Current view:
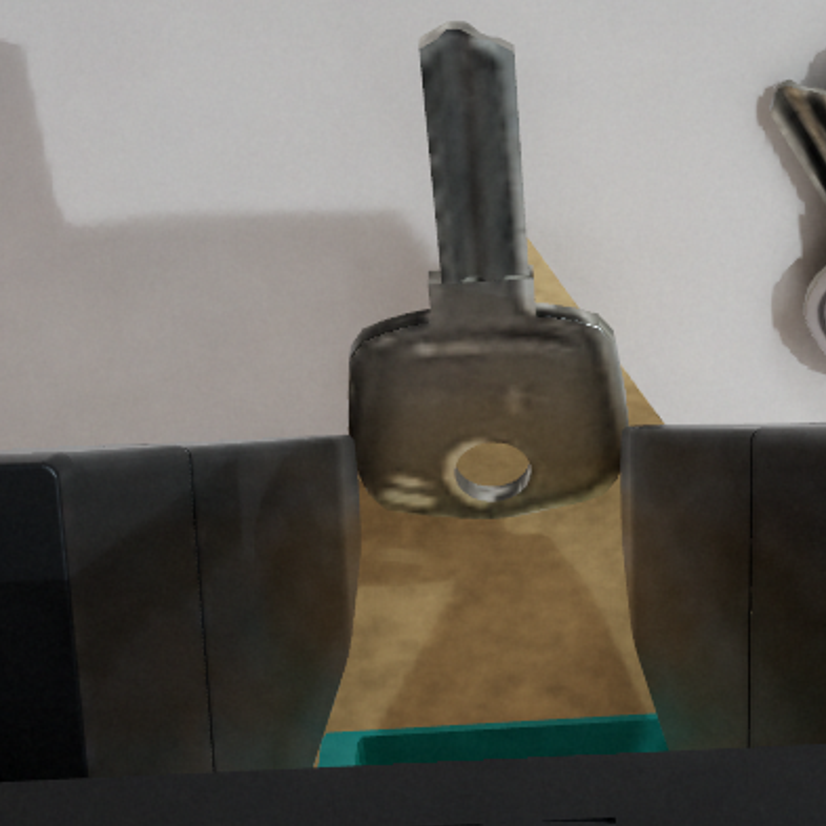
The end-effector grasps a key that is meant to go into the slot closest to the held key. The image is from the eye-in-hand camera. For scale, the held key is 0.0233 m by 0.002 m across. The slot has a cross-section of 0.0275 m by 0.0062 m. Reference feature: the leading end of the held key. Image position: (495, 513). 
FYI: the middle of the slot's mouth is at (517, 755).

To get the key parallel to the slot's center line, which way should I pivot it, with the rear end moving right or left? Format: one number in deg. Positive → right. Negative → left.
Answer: -0.7
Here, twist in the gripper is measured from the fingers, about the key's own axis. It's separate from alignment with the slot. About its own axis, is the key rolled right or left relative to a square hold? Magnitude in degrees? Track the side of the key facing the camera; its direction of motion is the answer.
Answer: 0.6° right
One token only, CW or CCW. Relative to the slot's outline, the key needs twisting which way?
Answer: CW
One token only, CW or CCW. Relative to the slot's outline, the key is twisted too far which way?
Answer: CCW
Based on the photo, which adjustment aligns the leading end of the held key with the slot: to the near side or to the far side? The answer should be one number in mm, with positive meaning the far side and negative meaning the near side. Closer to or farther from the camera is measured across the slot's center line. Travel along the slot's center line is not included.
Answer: -14.2
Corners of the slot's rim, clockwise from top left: (357, 737), (676, 718), (680, 774), (352, 794)
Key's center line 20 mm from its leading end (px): (480, 325)
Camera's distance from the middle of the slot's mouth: 16.9 cm
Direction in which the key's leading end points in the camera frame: [0.01, 0.83, 0.56]
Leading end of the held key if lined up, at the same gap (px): (505, 630)
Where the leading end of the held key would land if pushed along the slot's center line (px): (507, 636)
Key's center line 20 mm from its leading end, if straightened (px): (477, 328)
